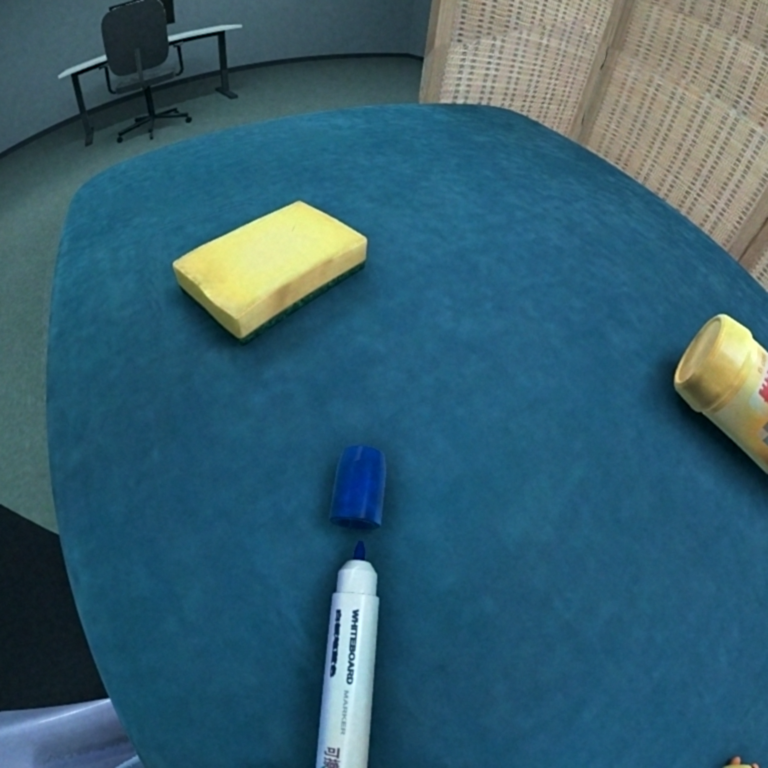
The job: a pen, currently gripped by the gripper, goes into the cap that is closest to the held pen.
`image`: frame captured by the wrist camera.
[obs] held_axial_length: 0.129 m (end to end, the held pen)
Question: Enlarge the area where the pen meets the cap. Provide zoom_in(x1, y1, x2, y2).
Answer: zoom_in(320, 480, 470, 630)
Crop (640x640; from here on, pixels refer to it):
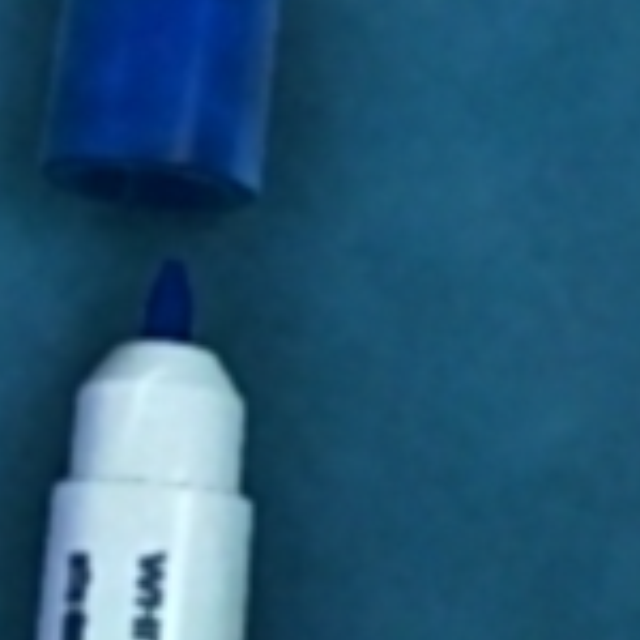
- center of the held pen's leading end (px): (173, 262)
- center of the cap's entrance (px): (147, 189)
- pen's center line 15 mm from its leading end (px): (158, 435)
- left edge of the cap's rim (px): (68, 178)
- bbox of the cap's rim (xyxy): [69, 167, 226, 208]
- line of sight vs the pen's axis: 73 degrees
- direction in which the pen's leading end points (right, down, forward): [0.06, -0.76, 0.65]
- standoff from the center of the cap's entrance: 7.1 mm
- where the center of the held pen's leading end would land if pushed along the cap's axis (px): (183, 182)

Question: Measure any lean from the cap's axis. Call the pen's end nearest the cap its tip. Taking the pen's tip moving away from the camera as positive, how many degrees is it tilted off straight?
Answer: 6°

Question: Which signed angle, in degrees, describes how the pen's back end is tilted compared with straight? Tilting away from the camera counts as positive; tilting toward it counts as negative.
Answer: -6°

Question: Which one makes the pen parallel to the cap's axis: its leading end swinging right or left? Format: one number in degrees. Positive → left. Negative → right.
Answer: -2

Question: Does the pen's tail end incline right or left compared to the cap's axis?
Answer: right

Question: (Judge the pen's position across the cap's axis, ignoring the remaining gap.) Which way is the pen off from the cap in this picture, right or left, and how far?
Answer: Right, 3.0 mm
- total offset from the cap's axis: 5.2 mm
